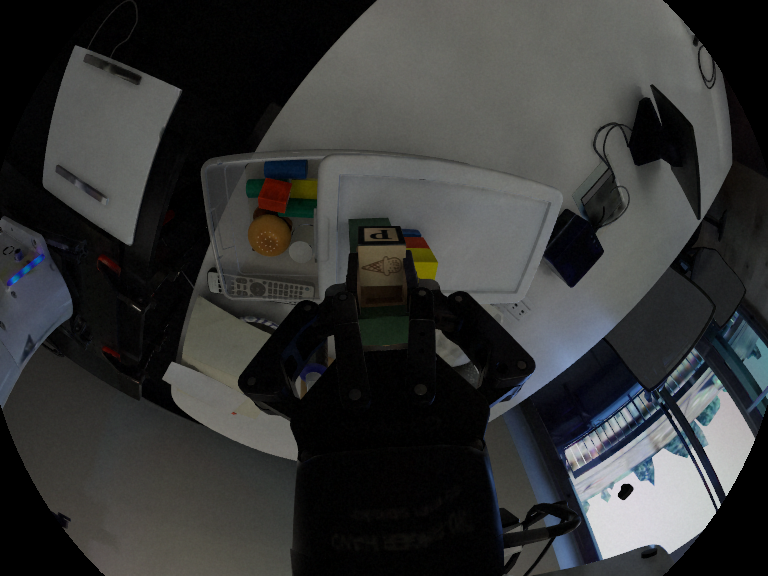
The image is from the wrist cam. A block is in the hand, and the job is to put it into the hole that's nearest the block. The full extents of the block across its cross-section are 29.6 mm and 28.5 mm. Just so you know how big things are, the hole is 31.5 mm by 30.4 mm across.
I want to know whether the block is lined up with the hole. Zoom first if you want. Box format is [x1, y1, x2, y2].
[320, 220, 430, 330]
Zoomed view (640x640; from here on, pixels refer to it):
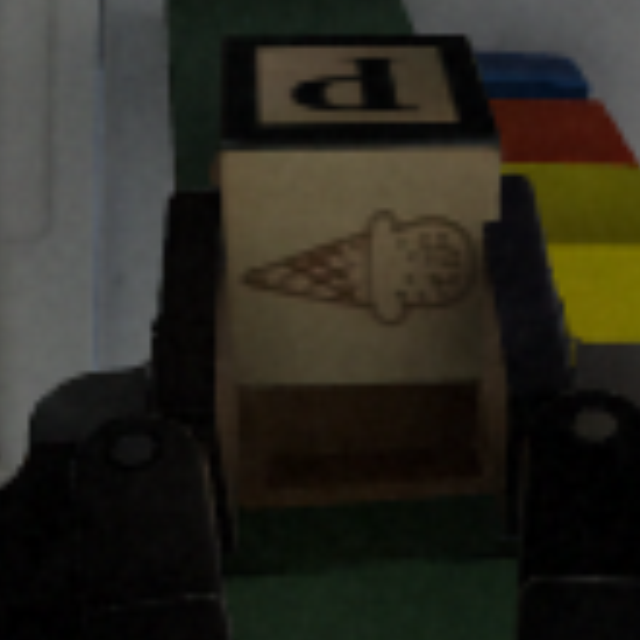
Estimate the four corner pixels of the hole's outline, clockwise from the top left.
(247, 346), (483, 333), (531, 472), (266, 491)
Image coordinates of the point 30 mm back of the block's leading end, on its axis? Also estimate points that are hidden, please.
(355, 90)
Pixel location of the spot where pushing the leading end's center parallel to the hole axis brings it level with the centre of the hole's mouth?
(350, 406)
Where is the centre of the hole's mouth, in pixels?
(382, 406)
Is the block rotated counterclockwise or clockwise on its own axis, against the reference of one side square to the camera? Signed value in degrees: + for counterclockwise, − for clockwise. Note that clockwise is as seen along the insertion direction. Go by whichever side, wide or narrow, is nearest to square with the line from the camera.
4
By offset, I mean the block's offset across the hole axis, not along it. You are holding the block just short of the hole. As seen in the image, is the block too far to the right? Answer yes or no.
No
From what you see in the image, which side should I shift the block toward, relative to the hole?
The right
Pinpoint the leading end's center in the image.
(351, 318)
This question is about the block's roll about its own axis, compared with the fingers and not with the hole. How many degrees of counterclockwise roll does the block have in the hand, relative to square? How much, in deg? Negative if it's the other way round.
2
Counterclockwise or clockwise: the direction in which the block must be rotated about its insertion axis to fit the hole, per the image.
counterclockwise
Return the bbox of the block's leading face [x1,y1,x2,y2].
[227, 256, 488, 390]
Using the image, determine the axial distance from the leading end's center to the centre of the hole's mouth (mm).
13.0 mm
